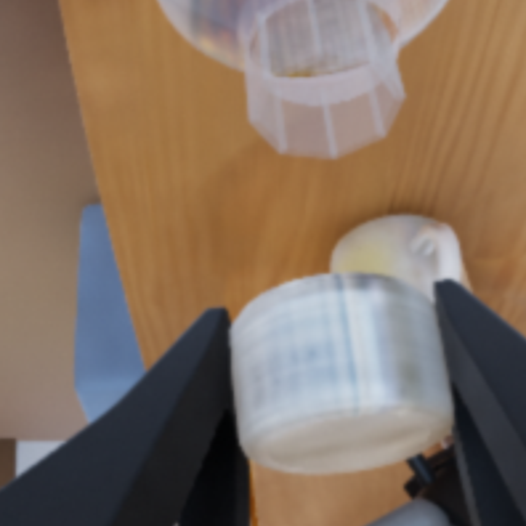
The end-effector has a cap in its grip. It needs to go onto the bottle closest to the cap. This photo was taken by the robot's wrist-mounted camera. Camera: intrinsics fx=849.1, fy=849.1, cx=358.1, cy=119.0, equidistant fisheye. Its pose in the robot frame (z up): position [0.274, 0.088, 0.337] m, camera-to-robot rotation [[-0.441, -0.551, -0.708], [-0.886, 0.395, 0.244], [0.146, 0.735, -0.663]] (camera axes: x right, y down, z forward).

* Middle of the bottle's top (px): (327, 110)
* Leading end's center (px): (331, 317)
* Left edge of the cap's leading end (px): (237, 330)
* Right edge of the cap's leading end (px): (425, 303)
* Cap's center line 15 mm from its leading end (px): (345, 415)
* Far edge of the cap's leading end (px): (339, 356)
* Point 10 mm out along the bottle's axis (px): (335, 160)
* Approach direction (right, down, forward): [-0.15, -0.73, 0.66]
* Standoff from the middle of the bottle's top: 29 mm
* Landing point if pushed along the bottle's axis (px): (308, 159)
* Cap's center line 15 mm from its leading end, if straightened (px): (346, 414)

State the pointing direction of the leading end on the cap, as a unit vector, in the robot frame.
[0.02, -0.02, -1.00]

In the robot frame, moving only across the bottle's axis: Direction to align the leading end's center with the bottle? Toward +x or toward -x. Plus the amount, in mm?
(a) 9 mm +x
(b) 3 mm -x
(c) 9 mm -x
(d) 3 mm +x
a

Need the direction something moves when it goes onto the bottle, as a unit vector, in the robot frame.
[0.00, 0.00, -1.00]

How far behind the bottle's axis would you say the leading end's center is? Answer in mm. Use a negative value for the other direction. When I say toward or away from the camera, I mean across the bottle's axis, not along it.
+11

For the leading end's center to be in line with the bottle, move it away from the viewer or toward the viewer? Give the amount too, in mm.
Toward, 11 mm

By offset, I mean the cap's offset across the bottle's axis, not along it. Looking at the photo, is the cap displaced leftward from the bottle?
Yes

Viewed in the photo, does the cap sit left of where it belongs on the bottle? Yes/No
Yes
